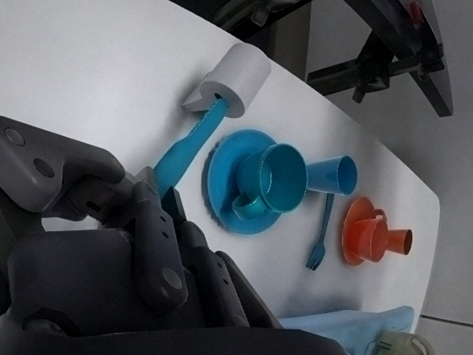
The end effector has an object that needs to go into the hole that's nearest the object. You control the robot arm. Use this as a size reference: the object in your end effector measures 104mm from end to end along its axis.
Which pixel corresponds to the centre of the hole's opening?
(221, 100)
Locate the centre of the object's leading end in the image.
(225, 100)
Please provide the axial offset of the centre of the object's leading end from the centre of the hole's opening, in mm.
2.1 mm
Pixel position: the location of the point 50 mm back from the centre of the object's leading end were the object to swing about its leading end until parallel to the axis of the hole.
(186, 156)
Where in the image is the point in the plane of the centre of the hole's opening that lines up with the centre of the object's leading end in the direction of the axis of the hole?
(227, 98)
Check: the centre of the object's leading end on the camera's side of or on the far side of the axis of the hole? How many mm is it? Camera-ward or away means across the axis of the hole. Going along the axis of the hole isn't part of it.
camera's side, 6.4 mm
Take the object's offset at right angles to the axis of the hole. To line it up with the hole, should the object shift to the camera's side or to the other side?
the other side
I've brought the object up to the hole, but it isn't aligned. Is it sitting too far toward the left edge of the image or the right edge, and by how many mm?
The right edge, 2.5 mm
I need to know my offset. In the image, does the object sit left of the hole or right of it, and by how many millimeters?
Right of it, 2.5 mm
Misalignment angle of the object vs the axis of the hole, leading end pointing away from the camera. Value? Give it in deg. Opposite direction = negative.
11
